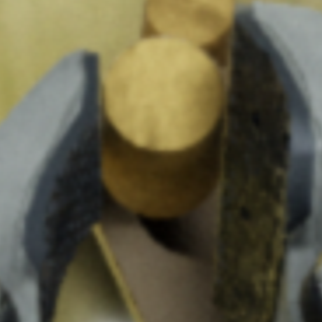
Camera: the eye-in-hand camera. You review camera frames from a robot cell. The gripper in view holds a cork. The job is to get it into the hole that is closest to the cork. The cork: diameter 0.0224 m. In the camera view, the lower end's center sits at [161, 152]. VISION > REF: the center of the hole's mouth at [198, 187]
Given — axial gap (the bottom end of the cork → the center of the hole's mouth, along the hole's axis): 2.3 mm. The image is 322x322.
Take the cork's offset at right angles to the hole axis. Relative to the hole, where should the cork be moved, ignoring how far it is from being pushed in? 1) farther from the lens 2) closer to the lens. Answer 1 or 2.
2
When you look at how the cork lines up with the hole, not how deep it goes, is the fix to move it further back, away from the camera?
No
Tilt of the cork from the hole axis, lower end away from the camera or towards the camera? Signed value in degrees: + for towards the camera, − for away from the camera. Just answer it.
-1
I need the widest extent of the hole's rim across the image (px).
138 px
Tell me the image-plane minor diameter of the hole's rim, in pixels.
133 px
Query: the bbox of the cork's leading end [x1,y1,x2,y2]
[96, 91, 225, 219]
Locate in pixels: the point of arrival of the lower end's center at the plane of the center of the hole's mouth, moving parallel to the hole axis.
[161, 156]
